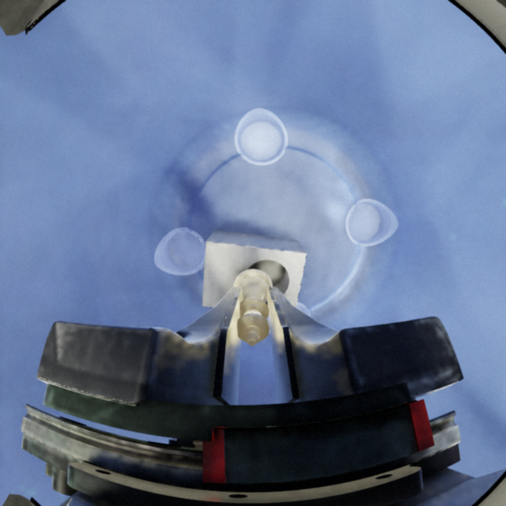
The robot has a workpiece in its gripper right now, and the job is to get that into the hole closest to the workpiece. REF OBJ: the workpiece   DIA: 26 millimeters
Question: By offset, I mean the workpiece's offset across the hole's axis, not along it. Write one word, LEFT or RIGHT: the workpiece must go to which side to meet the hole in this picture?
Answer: RIGHT
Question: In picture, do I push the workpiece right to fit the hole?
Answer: Yes
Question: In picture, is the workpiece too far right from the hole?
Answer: No
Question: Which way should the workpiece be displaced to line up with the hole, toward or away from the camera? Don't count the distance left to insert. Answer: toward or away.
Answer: toward
